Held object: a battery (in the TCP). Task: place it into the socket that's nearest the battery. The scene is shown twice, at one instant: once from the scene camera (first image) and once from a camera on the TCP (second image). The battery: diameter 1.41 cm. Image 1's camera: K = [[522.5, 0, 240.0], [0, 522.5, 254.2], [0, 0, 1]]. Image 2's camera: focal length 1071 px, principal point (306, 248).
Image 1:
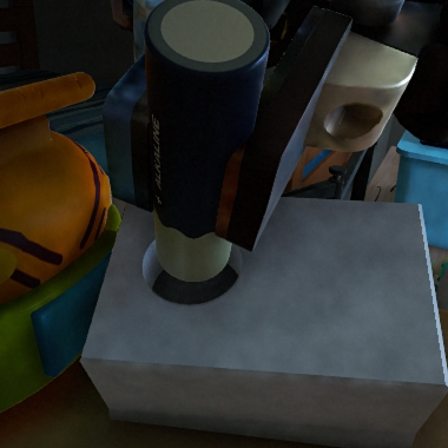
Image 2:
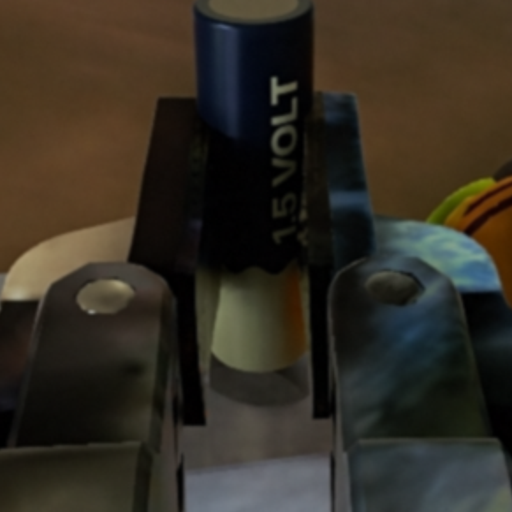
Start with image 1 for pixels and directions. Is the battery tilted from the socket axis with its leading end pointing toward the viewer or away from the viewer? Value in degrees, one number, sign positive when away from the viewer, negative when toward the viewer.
9
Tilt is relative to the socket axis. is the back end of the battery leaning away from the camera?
no
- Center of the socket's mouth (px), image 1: (192, 262)
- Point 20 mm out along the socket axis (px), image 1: (180, 191)
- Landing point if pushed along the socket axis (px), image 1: (194, 259)
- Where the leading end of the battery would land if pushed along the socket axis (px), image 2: (257, 359)
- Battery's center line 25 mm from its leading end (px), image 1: (198, 173)
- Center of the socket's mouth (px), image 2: (258, 356)
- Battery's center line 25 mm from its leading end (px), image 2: (257, 194)
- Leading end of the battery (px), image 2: (259, 348)
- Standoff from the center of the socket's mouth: 2.2 mm
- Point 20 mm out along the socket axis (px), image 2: (281, 245)
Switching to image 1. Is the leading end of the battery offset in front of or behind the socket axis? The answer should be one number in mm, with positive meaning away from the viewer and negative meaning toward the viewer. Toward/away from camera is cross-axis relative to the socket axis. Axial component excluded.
0.5
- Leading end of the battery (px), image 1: (193, 253)
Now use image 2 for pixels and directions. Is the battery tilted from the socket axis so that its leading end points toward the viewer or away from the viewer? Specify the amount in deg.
3 deg toward
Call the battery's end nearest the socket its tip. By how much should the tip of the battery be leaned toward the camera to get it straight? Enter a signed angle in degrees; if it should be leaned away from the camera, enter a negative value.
-3°
